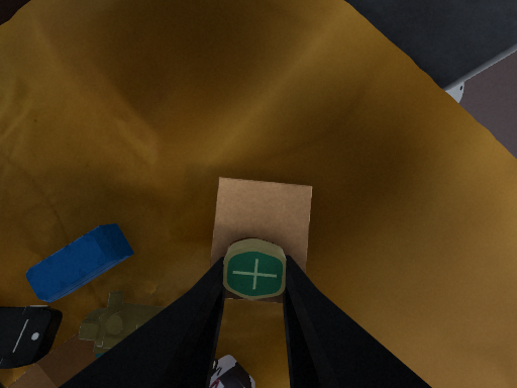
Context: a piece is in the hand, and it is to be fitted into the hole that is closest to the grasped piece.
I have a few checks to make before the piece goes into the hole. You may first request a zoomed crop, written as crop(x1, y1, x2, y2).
crop(200, 200, 310, 310)
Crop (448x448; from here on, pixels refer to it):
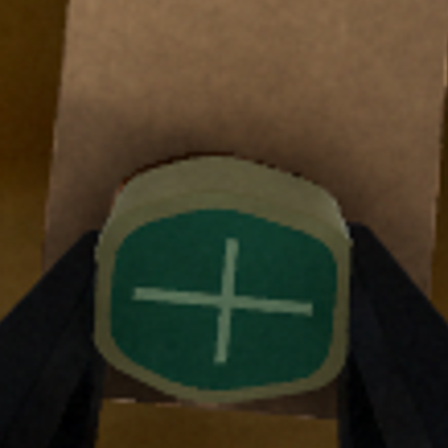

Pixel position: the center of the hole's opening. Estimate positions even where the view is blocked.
[219, 245]

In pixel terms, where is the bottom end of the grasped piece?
[224, 250]

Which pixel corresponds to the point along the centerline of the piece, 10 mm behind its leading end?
[223, 279]

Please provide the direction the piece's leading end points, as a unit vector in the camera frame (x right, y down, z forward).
[-0.01, -0.03, 1.00]

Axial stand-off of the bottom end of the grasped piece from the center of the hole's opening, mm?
Hard to tell from nearly end-on: probably 2 to 15 mm. A side view would settle it.

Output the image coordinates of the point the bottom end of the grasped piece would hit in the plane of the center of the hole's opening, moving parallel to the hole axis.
[224, 240]

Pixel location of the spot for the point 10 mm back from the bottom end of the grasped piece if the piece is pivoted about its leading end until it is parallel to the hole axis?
[224, 272]

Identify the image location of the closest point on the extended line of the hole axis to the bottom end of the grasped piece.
[219, 254]

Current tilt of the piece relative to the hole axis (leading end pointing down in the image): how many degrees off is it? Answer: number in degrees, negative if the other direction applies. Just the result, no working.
-5

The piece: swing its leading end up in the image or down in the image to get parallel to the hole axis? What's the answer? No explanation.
down

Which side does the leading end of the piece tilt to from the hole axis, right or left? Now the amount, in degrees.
0°

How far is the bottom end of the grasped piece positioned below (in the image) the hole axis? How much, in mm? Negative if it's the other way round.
-0.6
